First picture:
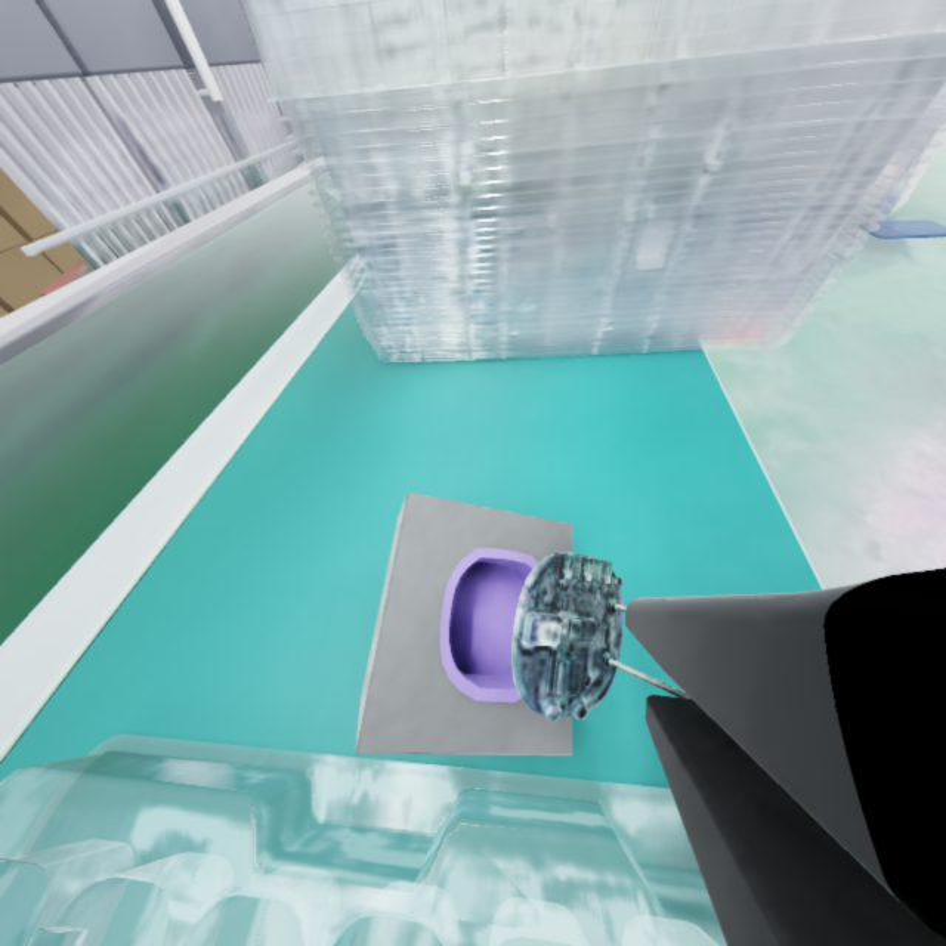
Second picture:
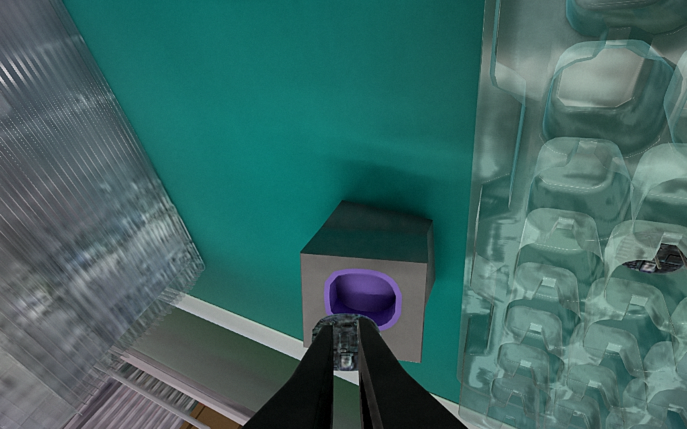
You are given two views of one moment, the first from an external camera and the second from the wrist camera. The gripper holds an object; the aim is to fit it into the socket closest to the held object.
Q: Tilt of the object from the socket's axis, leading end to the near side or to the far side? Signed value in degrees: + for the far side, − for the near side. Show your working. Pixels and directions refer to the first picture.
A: Leading end at [569, 629]
10 mm back along its center line: [621, 656]
If it were straight, that would be at [612, 638]
The difference has a component of 11.4 px to the far side
At about 6.7 px/mm, that's 11.4 / 6.7 = 1.7 mm
Its tail end leans asin(1.7 / 10) = 10° that way, so its leading end points to the near side
So: -10
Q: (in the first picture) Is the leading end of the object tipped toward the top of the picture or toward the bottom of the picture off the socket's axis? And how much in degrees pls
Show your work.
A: Leading end at [569, 629]
10 mm back along its center line: [621, 656]
If it were straight, that would be at [612, 638]
The difference has a component of 15.9 px toward the bottom of the picture
At about 8.54 px/mm, that's 15.9 / 8.54 = 1.9 mm
Its tail end leans asin(1.9 / 10) = 11° that way, so its leading end points toward the top of the picture
So: 11° up
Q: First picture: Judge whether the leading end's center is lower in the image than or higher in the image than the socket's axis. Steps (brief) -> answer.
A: Leading end at [569, 629], socket at [501, 618]
Gap along the axis ≈ 29.3 mm
Pushed straight in, it lands at [501, 614]
Its miss has a component of 3.9 px toward the top of the picture
Scale that way ≈ 4.52 px/mm
Offset = 3.9 / 4.52 = 0.9 mm
So: Higher
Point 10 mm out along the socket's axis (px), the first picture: [518, 622]
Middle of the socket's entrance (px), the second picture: [361, 300]
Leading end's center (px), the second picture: [345, 342]
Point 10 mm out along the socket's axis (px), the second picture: [357, 313]
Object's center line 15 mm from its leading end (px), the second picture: [346, 365]
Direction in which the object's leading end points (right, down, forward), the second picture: [0.00, -0.13, 0.99]
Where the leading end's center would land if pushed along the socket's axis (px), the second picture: [359, 300]
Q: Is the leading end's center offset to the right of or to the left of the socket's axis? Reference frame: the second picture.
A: Left
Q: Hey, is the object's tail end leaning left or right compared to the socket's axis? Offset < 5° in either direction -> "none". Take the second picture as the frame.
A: Right
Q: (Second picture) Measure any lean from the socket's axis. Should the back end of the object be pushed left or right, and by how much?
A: Left, 9°
